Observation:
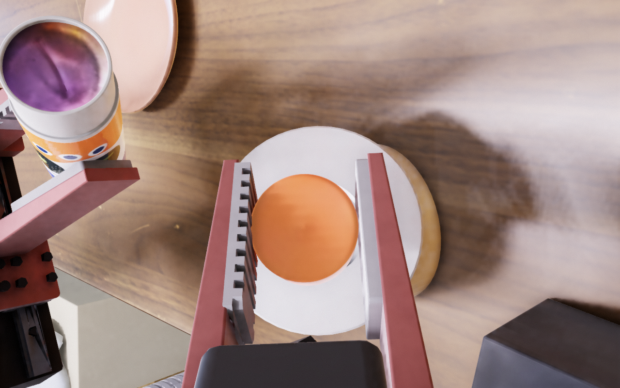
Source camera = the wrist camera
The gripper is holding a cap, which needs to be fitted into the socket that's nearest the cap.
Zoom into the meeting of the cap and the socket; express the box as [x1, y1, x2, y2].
[200, 100, 440, 340]
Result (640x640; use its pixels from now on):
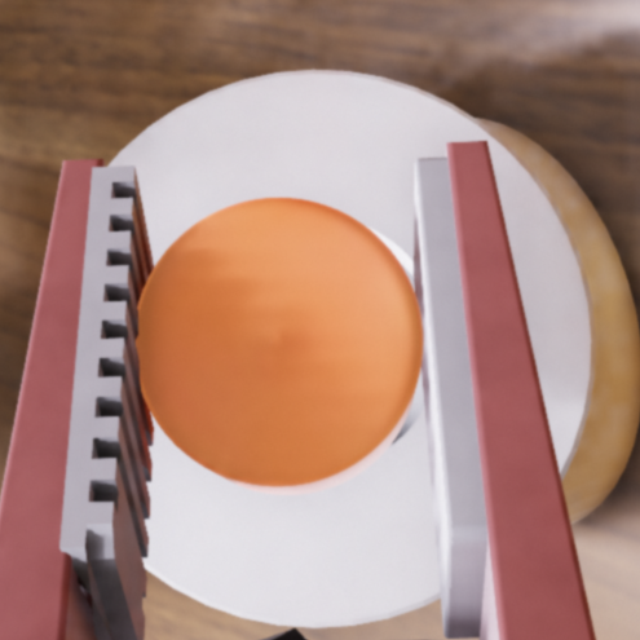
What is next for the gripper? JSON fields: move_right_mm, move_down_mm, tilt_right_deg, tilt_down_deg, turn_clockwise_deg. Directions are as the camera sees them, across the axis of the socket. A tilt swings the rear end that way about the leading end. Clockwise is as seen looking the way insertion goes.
{"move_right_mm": 1.2, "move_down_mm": -4.5, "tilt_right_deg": -2, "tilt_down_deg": 2, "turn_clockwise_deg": 0}
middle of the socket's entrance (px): [313, 341]
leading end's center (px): [288, 364]
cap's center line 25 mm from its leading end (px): [276, 337]
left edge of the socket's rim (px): [186, 342]
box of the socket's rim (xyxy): [186, 215, 442, 471]
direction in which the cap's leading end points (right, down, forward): [0.04, 0.17, 0.98]
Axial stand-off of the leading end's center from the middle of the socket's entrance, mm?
Unclear from nearly end-on: probably 14 to 35 mm. A side view would settle it.
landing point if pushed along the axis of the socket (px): [303, 378]
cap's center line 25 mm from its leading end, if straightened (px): [269, 348]
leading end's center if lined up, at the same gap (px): [299, 322]
